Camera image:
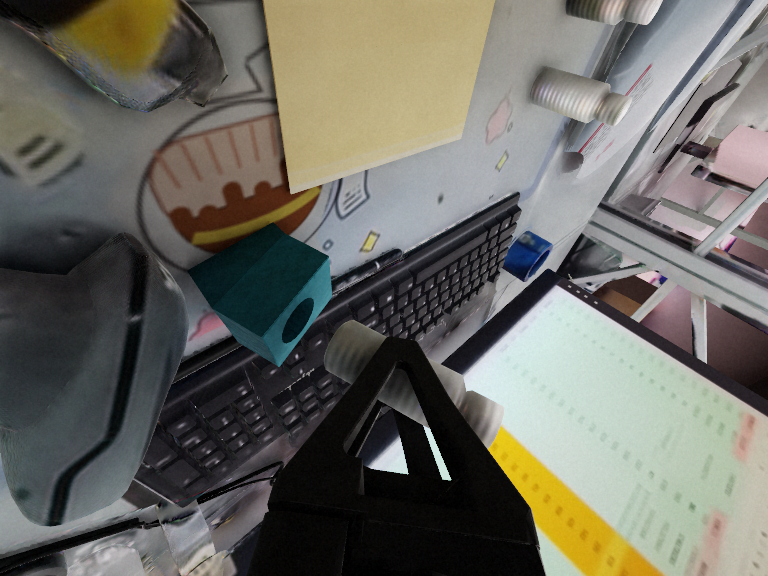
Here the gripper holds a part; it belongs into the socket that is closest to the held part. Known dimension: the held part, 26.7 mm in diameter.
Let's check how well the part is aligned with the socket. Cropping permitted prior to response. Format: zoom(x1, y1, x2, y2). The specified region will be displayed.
zoom(110, 156, 530, 576)
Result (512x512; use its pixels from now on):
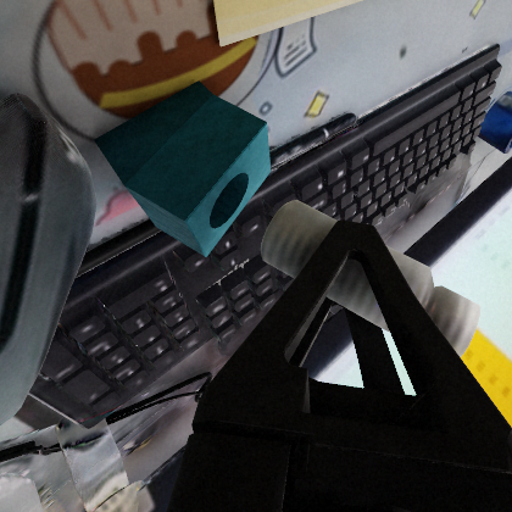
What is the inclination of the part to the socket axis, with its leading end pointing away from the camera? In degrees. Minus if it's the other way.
5
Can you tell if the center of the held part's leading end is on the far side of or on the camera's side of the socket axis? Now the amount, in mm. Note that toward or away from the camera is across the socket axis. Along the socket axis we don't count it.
camera's side, 12.2 mm
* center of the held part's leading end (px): (277, 228)
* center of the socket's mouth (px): (230, 200)
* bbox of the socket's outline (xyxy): [209, 172, 248, 228]
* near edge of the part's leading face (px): (268, 223)
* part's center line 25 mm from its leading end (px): (332, 257)
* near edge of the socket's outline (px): (219, 194)
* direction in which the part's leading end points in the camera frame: [-0.88, -0.41, 0.25]
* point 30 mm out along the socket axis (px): (288, 233)
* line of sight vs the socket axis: 70°
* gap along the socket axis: 27.5 mm
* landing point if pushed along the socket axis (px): (220, 195)
